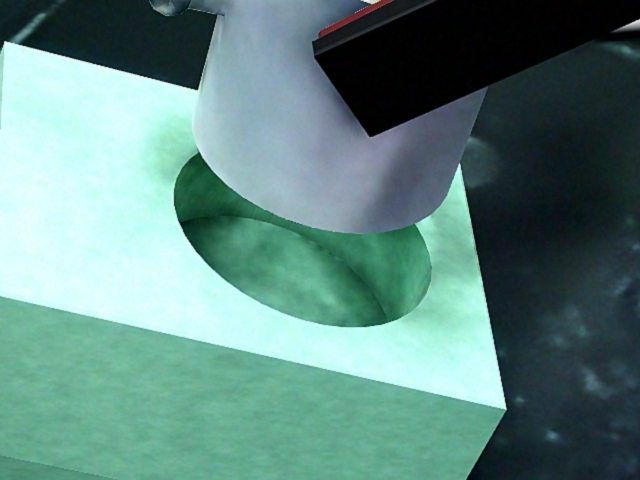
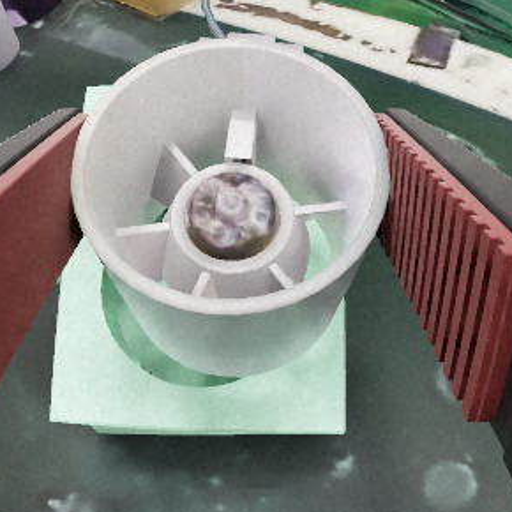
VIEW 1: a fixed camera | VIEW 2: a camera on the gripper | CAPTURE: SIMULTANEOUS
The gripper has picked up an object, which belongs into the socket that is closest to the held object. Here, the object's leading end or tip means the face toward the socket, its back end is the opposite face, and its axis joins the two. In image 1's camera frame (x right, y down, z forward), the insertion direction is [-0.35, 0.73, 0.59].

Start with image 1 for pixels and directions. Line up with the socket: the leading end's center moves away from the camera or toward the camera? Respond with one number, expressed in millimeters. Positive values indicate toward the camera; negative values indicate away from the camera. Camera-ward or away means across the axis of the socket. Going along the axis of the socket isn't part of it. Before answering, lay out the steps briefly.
Image 1: leading end at (322, 146), socket at (304, 230)
Image 2: leading end at (234, 270), socket at (200, 285)
Let g be the gap along the axis, d the offset away from image 1's camera, and s the offset to the right in image 1
s ≈ -4.0 mm
In image 1 it looks 17.3 mm out along the axis: 0.81 g + 0.59 d = 17.3
In image 2 it looks 0.9 mm out along the axis: 0.24 g - 0.63 d - 0.74 s = 0.9
Solving: g = 14.9 mm, d = 8.9 mm
Final answer: 8.9
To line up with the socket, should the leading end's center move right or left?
Right
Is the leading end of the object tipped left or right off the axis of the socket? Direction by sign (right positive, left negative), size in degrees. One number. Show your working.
Leading end at (322, 146)
30 mm back along its center line: (358, 30)
If it were straight, that would be at (374, 34)
The difference has a component of 15.9 px left
At about 4.98 px/mm, that's 15.9 / 4.98 = 3.2 mm
Its back end leans asin(3.2 / 30) = 6° that way, so its leading end points right
Final answer: 6
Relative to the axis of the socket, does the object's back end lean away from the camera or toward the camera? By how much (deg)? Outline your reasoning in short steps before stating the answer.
If it were straight, the object would be seen about 56° from end-on
It's seen about 54° from end-on
Its back end leans 56 - 54 = 2° toward the camera, so its leading end points away from the camera
Final answer: Toward, 2°
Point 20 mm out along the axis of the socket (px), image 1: (338, 158)
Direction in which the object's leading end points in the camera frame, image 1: [-0.25, 0.75, 0.61]
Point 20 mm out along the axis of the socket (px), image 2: (194, 266)
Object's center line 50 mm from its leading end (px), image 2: (230, 171)
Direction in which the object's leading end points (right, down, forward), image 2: [0.01, 0.42, 0.91]
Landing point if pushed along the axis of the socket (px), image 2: (235, 283)
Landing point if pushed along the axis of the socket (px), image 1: (297, 199)
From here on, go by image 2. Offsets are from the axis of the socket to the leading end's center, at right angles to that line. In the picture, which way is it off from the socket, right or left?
right
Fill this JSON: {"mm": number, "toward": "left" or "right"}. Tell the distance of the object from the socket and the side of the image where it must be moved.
{"mm": 9.9, "toward": "left"}
